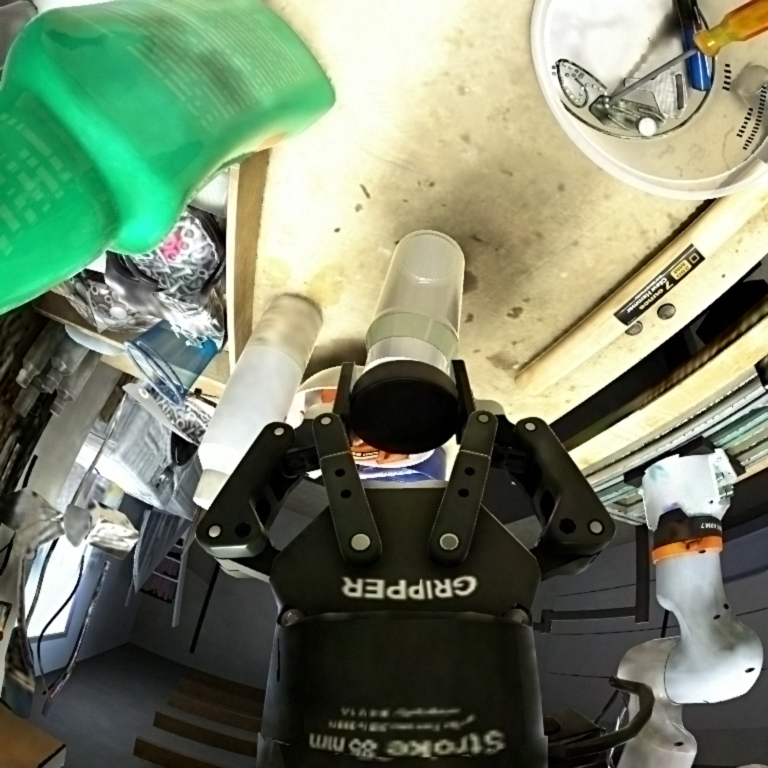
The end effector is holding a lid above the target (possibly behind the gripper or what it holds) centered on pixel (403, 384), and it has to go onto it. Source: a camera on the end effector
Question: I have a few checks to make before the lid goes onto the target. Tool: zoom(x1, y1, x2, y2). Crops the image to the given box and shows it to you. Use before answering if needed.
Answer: zoom(310, 290, 510, 490)
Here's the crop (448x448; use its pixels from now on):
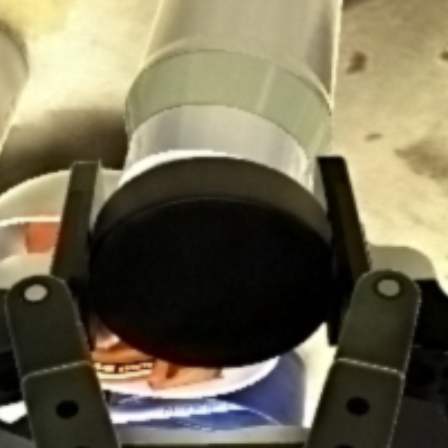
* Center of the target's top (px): [210, 211]
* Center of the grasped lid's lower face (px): [212, 252]
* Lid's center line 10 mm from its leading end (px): [211, 287]
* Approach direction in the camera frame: [0.20, -0.80, 0.57]
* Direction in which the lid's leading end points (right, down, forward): [0.06, -0.66, 0.75]
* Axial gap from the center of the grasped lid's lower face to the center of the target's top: 9.5 mm
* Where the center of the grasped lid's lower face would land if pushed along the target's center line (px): [220, 214]
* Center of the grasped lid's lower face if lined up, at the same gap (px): [202, 249]
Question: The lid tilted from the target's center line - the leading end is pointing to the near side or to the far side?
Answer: Far side
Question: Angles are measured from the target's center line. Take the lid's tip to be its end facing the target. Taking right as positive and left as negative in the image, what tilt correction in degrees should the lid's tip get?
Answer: 6.7°
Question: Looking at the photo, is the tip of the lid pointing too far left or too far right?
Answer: It's pointing too far left.
